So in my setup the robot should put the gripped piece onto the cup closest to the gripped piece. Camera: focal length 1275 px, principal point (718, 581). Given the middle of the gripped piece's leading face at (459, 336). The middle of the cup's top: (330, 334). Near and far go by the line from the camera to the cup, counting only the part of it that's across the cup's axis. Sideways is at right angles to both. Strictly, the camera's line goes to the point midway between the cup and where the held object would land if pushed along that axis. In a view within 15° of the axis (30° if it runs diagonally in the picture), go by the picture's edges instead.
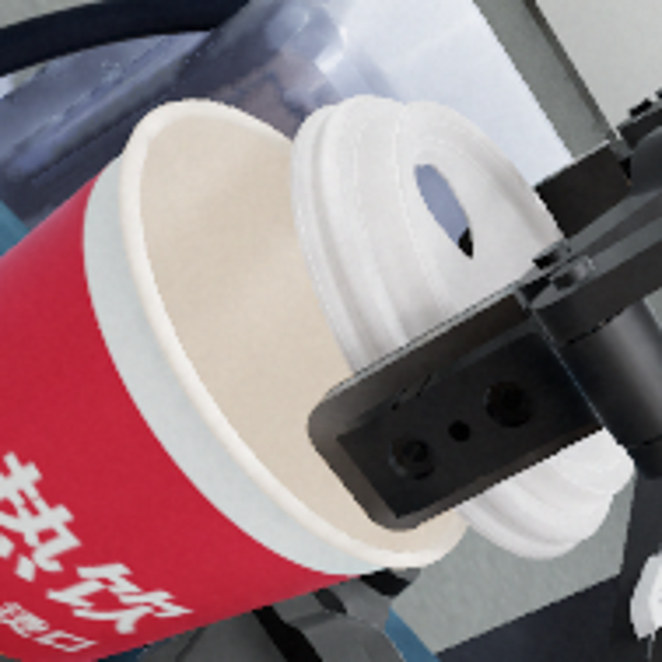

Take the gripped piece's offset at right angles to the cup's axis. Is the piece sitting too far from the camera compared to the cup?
Yes

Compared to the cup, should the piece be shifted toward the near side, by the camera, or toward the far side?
Toward the near side, 19 mm.
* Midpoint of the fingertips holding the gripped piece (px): (409, 371)
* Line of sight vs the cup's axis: 62 deg
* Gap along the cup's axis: 11 mm
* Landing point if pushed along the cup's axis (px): (407, 363)
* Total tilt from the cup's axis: 1 deg
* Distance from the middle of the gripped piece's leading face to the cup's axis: 21 mm
